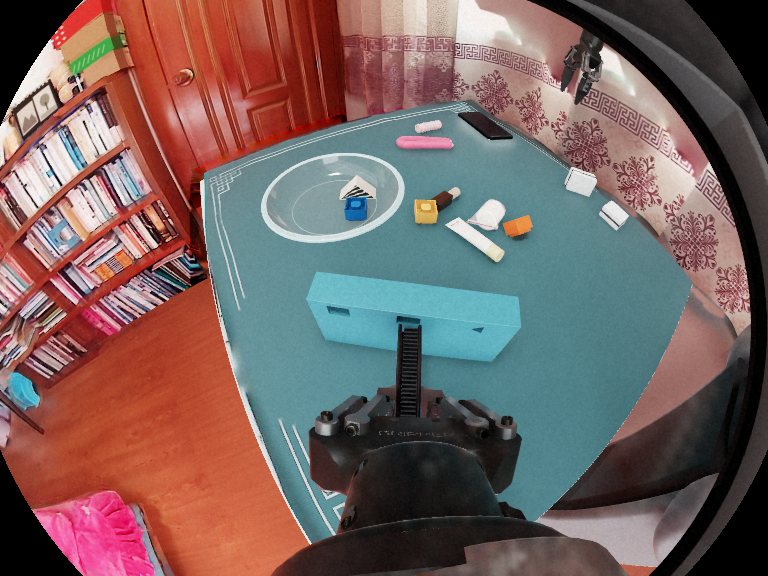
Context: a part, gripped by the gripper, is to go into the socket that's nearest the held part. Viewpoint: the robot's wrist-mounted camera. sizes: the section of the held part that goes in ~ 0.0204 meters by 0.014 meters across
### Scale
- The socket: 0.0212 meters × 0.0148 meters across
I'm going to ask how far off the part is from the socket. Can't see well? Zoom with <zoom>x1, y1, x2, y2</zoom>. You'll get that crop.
<zoom>350, 310, 470, 430</zoom>
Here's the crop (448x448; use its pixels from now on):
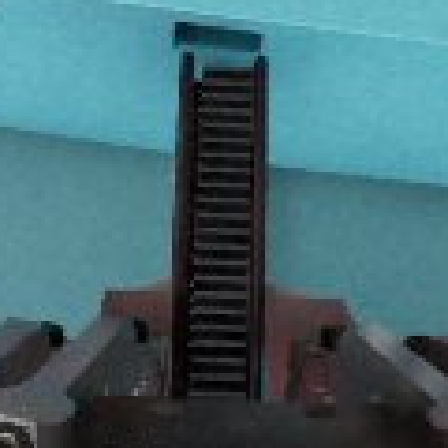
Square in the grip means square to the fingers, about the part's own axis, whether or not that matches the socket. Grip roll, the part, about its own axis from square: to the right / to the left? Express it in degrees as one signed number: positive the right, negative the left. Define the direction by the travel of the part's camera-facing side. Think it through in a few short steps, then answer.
Across its leading end, its midline runs from [180, 62] to [265, 67]
Square in the fingers, that would run from [180, 63] to [265, 66]
So it's rolled about 1° to the right
Answer: 1
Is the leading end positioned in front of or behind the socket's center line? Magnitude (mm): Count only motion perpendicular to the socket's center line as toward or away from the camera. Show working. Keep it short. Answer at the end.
Leading end at [223, 65], socket at [217, 41]
Gap along the axis ≈ 4.0 mm
Pushed straight in, it lands at [225, 50]
Its miss has a component of 7.3 px away from the viewer
Scale that way ≈ 1.92 px/mm
Offset = 7.3 / 1.92 = 3.8 mm
Answer: Behind, 3.8 mm
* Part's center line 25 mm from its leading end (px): [220, 162]
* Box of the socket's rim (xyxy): [173, 21, 264, 61]
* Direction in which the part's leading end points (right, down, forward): [0.07, -0.83, 0.56]
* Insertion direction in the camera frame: [0.17, -0.82, 0.55]
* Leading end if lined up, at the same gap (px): [215, 56]
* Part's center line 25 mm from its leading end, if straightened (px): [209, 161]
